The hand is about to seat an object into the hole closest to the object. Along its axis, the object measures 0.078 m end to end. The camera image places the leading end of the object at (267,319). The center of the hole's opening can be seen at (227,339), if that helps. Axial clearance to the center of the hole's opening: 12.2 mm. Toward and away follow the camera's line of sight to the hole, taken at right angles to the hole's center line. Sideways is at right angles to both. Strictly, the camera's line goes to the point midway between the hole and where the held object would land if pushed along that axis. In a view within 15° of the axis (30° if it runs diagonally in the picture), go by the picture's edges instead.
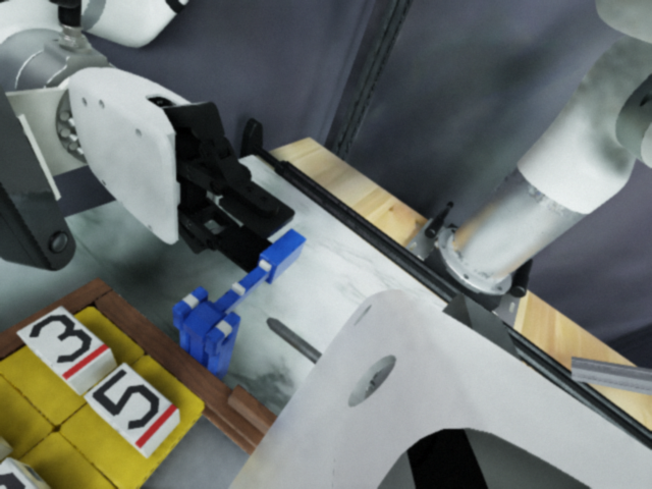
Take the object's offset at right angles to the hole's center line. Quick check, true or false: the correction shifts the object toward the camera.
False

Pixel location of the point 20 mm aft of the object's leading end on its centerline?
(298,343)

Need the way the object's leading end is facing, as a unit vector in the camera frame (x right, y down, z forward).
[-0.81, -0.57, 0.16]

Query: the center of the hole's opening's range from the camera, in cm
17.7 cm

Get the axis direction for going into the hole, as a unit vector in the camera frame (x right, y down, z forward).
[-0.81, -0.57, 0.16]

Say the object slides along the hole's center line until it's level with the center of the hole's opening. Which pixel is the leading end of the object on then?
(249,305)
